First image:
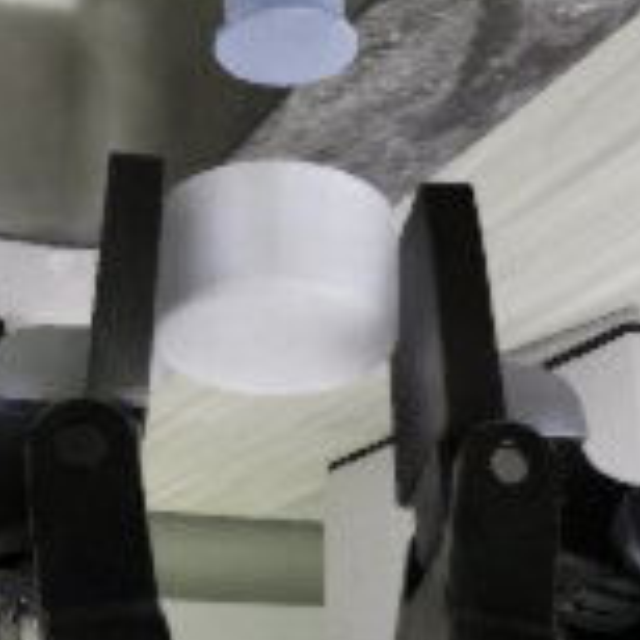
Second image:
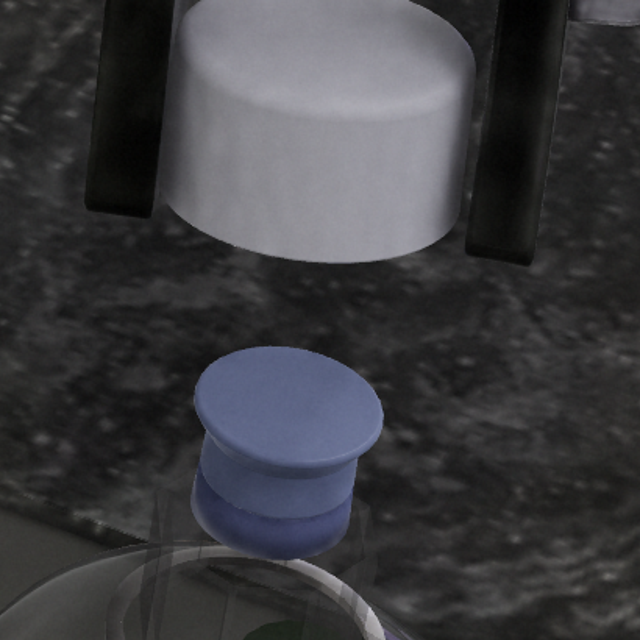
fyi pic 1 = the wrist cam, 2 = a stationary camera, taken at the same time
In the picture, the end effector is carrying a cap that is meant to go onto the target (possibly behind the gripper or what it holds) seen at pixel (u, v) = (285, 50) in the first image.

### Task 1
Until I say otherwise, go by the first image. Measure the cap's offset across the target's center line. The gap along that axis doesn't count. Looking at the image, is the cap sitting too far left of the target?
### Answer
Yes

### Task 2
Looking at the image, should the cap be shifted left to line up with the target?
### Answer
No

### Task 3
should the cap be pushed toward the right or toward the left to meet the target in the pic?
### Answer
toward the right

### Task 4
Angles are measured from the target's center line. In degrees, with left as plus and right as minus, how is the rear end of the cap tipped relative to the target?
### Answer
+2°

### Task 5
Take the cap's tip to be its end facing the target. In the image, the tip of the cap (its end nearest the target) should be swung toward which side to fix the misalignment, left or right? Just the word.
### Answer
left

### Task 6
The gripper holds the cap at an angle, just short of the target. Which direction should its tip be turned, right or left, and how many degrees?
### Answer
Left, 2 degrees

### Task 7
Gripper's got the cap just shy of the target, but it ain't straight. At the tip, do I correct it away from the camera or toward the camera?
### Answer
Toward

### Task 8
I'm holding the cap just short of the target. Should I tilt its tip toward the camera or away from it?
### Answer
Toward the camera.

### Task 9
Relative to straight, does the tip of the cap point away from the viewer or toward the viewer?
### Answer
away
